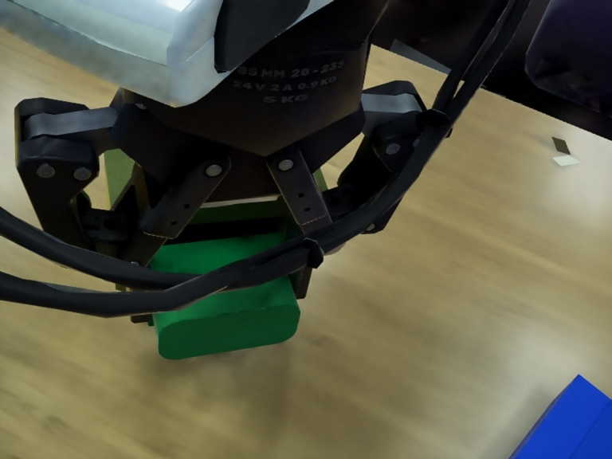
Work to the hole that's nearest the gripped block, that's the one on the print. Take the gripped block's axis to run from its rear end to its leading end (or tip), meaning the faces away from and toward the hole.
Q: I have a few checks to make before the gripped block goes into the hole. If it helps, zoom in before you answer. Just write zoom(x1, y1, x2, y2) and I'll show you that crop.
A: zoom(60, 120, 370, 430)
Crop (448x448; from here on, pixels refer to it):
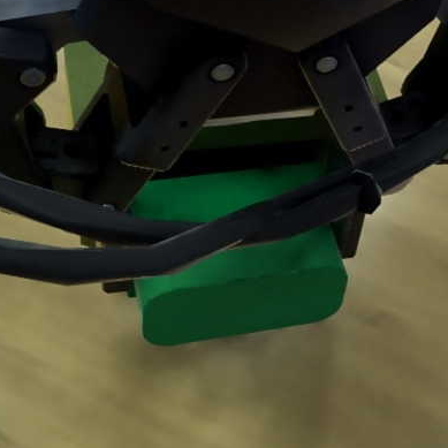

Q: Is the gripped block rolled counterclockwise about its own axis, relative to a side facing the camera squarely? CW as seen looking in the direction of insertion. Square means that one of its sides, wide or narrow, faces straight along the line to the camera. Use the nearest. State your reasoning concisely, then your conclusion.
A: Across its leading end, its midline runs from [118, 218] to [317, 194]
Square to the camera, that would run from [121, 232] to [318, 180]
So it's rolled about 12° clockwise
So: no

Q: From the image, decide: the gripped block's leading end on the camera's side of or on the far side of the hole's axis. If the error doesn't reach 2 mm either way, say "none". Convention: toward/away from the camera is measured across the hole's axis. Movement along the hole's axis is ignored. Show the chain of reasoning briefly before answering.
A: Leading end at [221, 206], hole at [232, 179]
Gap along the axis ≈ 8.7 mm
Pushed straight in, it lands at [216, 184]
Its miss has a component of 1.3 px away from the camera
Scale that way ≈ 1.87 px/mm
Offset = 1.3 / 1.87 = 0.7 mm
So: none

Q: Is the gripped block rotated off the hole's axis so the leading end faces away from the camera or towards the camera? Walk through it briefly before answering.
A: If it were straight, the gripped block would be seen about 55° from end-on
It's seen about 51° from end-on
Its rear end leans 55 - 51 = 4° towards the camera, so its leading end points away from the camera
So: away

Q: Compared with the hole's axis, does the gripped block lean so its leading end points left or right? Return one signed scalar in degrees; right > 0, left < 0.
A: -2

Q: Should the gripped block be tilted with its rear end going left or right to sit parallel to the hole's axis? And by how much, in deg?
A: 2° left

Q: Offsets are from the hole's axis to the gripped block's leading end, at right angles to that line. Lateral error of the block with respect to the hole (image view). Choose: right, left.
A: Left

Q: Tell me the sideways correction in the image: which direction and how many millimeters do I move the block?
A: Right, 5.5 mm

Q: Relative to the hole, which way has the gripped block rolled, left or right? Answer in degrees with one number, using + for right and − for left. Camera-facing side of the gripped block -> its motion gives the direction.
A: -1
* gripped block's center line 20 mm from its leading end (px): [233, 255]
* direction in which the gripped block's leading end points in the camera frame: [-0.28, -0.72, 0.64]
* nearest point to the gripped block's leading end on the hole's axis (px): [238, 200]
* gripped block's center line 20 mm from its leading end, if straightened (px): [232, 258]
